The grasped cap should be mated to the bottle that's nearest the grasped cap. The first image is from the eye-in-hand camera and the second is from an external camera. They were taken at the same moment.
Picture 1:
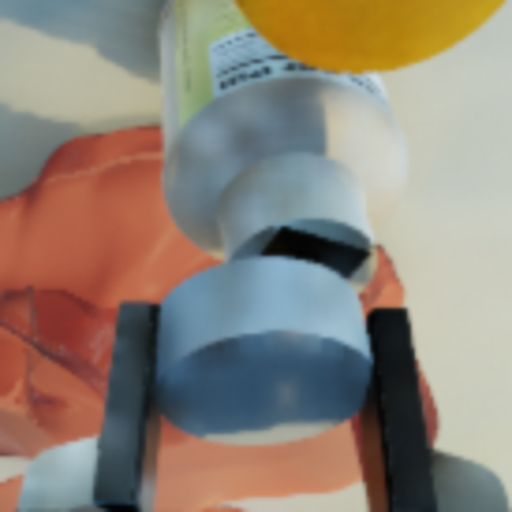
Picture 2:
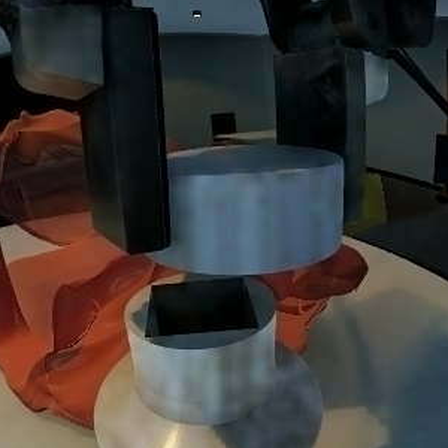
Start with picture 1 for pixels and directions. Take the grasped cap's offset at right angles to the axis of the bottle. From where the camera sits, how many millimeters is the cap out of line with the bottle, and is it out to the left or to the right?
10 mm, to the left
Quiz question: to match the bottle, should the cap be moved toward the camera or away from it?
Away from it
